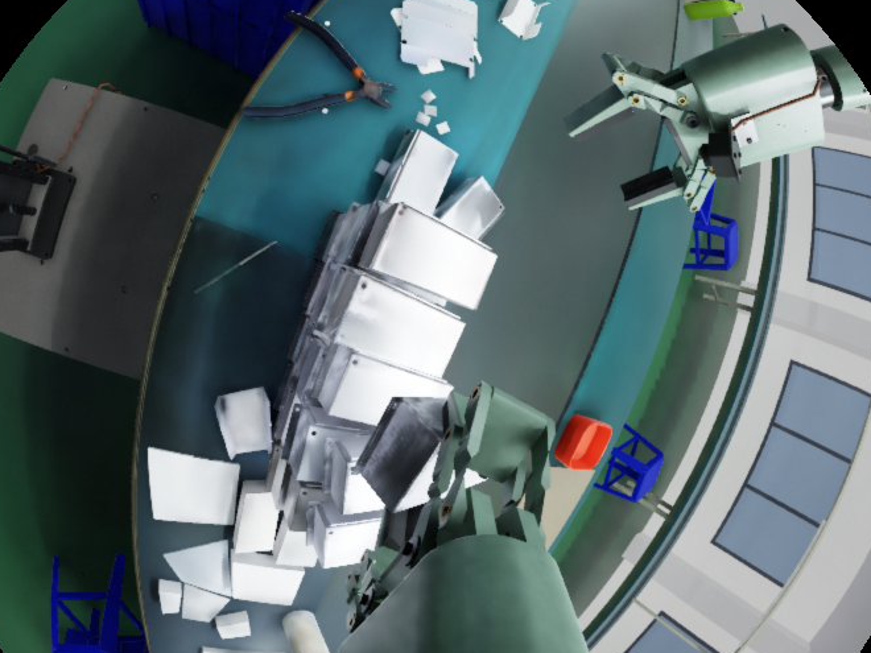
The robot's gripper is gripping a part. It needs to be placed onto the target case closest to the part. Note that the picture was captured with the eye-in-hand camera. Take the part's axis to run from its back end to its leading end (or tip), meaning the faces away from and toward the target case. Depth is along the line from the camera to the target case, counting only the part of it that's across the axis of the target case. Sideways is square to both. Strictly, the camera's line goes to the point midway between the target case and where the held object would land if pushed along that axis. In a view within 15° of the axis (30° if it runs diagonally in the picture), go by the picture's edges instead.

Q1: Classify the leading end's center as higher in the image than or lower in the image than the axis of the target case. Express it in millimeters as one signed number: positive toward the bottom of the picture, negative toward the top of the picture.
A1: -2.5
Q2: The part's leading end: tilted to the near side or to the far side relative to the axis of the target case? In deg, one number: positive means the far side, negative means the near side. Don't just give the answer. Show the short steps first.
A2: If it were straight, the part would be seen about 43° from end-on
It's seen about 65° from end-on
Its back end leans 65 - 43 = 22° to the far side, so its leading end points to the near side
Answer: -22
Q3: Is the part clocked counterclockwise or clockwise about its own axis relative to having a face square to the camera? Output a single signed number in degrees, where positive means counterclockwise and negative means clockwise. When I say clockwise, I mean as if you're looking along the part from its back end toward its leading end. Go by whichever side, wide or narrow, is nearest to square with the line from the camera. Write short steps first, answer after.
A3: Across its leading end, its midline runs from (414, 462) to (456, 397)
Square to the camera, that would run from (404, 461) to (464, 401)
So it's rolled about 28° counterclockwise
Answer: 28
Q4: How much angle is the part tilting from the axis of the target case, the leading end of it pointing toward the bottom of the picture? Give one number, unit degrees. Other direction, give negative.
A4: -2
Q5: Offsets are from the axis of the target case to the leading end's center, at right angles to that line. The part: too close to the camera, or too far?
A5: Too close
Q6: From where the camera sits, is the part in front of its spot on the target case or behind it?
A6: in front
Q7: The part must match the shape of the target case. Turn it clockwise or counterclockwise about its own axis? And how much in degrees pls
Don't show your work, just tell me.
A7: clockwise, 4°
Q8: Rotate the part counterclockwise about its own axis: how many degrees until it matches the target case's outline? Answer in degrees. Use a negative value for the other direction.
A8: -4
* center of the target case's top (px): (395, 400)
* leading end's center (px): (434, 431)
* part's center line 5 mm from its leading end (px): (439, 437)
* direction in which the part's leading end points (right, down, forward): [-0.64, -0.55, 0.54]
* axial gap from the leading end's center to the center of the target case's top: 68.4 mm
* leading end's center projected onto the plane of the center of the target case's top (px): (390, 391)
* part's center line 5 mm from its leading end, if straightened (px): (438, 435)
